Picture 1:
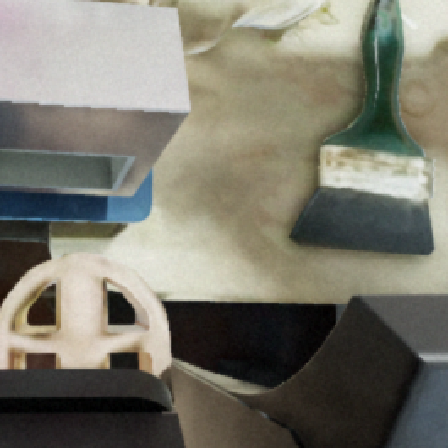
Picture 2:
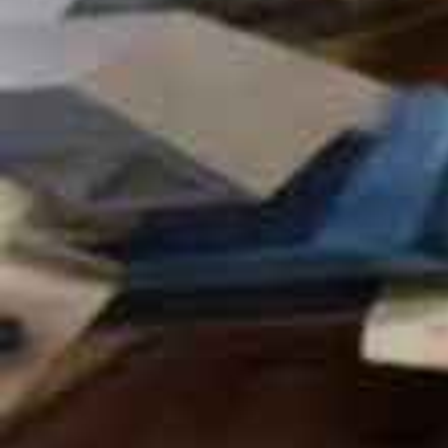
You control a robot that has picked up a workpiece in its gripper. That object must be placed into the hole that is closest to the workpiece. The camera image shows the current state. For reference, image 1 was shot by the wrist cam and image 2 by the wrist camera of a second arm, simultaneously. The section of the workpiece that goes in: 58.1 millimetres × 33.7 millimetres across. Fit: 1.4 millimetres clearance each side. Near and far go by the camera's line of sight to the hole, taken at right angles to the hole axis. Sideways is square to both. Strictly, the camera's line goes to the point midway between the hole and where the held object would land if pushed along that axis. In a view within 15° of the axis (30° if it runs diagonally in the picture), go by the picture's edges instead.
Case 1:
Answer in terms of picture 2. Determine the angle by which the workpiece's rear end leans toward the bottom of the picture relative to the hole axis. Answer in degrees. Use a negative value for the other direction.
7

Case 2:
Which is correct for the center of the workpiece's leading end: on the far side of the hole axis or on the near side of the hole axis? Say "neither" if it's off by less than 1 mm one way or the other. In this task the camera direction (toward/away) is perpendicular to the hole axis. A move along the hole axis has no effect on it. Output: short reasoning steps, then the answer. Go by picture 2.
Picture 2: leading end at (38, 243), hole at (105, 174)
Picture 1: leading end at (80, 256), hole at (50, 171)
Let g be the gap along the axis, d the offset away from picture 2's camera, and s the offset downward in picture 2
s ≈ 5.0 mm
In picture 2 it looks 29.1 mm out along the axis: 0.93 g + 0.37 d = 29.1
In picture 1 it looks 13.5 mm across the axis (right is positive): -0.9 d + 0.43 s = 13.5
Solving: g = 36.3 mm, d = -12.6 mm
Final answer: near side

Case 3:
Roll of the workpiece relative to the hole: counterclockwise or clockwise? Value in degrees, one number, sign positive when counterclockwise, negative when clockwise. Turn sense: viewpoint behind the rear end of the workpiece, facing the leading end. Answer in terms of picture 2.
6

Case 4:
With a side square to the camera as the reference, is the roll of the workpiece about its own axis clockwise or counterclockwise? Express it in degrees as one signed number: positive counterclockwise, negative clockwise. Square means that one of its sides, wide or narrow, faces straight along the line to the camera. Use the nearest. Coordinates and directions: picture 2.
-23
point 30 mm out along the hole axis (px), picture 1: (47, 239)
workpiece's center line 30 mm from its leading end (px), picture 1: (81, 339)
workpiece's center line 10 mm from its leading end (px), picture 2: (14, 266)
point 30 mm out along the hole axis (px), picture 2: (26, 233)
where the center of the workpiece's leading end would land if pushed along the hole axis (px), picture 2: (133, 170)
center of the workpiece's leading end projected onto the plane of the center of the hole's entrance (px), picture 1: (81, 171)

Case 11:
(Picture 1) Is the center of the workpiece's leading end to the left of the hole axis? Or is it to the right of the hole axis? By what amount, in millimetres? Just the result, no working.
right, 13.5 mm

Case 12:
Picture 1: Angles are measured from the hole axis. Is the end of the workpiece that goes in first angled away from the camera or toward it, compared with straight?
toward
